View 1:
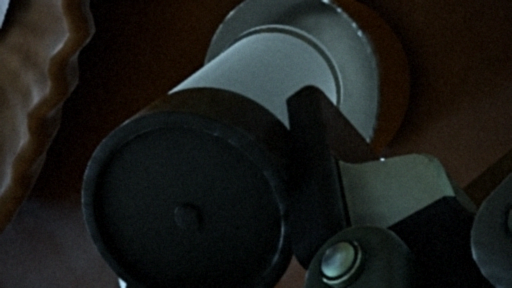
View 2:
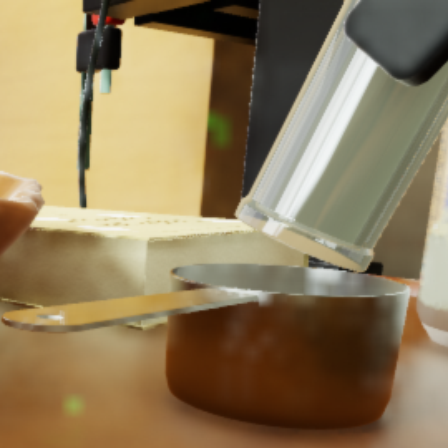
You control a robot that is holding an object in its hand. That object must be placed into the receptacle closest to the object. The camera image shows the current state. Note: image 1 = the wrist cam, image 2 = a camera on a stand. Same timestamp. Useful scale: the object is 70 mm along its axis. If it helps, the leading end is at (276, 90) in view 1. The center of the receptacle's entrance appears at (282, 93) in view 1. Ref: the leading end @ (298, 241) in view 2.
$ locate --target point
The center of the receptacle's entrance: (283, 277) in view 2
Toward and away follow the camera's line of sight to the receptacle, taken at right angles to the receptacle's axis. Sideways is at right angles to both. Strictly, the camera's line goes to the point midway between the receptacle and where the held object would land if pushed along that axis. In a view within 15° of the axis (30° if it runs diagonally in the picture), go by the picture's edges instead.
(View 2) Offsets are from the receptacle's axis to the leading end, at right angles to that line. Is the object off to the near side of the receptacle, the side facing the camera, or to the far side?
far
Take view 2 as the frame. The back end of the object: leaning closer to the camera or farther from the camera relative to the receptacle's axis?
Closer
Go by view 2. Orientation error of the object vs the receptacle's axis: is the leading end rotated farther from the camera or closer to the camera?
Farther
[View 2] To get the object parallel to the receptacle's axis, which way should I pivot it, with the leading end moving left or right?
Right
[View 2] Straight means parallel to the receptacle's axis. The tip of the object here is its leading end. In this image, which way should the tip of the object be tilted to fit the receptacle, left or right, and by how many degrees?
Right, 21 degrees
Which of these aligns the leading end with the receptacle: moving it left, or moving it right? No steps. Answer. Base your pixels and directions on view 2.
Left
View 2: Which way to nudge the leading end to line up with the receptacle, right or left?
Left
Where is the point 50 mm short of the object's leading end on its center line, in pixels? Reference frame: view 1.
(223, 166)
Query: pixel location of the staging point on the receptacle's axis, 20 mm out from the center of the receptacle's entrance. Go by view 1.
(241, 102)
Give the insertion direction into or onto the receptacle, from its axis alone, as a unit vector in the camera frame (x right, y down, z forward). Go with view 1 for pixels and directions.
[0.53, -0.18, 0.83]
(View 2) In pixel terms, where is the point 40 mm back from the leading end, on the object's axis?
(385, 78)
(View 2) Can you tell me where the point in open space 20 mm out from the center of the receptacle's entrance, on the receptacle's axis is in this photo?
(292, 194)
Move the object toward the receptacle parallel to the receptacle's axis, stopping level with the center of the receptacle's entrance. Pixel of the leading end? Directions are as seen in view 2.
(294, 277)
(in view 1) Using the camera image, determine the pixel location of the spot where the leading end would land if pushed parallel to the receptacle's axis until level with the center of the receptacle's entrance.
(293, 87)
